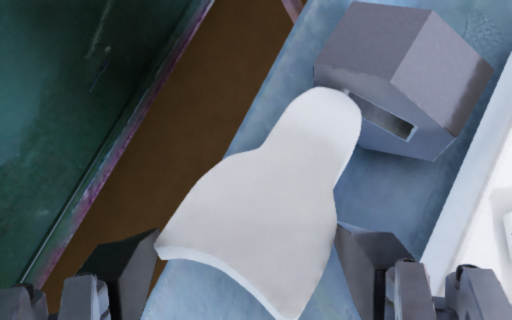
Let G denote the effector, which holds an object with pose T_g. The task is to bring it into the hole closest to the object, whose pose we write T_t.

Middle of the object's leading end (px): [339, 102]
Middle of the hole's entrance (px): [376, 115]
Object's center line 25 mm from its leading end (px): [308, 150]
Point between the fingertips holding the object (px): [246, 230]
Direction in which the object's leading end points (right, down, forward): [0.53, -0.77, 0.35]
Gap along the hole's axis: 2.8 mm
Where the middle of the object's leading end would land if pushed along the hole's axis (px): [342, 97]
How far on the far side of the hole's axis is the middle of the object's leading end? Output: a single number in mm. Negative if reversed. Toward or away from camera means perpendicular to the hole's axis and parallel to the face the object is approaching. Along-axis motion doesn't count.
0.8
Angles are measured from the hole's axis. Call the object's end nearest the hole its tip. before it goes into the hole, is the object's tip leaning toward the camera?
no
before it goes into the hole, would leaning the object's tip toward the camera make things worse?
no
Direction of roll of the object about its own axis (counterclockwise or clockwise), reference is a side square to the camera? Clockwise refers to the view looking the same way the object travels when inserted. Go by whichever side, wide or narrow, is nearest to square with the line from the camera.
Counterclockwise
